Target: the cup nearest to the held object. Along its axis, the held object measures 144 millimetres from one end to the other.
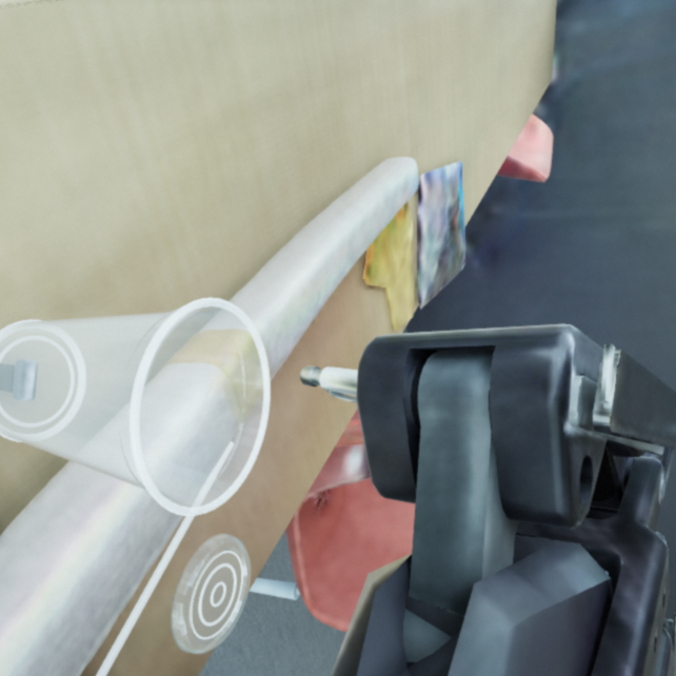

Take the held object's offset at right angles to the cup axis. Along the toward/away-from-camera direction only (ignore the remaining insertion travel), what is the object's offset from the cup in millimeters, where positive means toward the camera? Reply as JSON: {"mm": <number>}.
{"mm": -9}

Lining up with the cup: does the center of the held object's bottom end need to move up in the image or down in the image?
down

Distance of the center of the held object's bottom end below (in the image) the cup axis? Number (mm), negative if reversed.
-19

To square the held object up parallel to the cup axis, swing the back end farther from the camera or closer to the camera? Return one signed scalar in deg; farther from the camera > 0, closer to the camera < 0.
16

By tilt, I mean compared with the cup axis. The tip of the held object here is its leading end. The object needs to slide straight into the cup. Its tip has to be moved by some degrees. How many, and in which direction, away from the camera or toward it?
16 degrees, toward the camera.

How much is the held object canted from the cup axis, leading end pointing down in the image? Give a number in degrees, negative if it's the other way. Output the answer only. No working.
-2
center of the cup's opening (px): (215, 408)
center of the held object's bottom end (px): (305, 375)
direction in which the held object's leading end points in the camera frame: [-0.73, -0.13, 0.67]
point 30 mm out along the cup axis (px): (275, 417)
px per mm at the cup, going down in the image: 2.3
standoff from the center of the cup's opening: 37 mm
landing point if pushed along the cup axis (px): (232, 367)
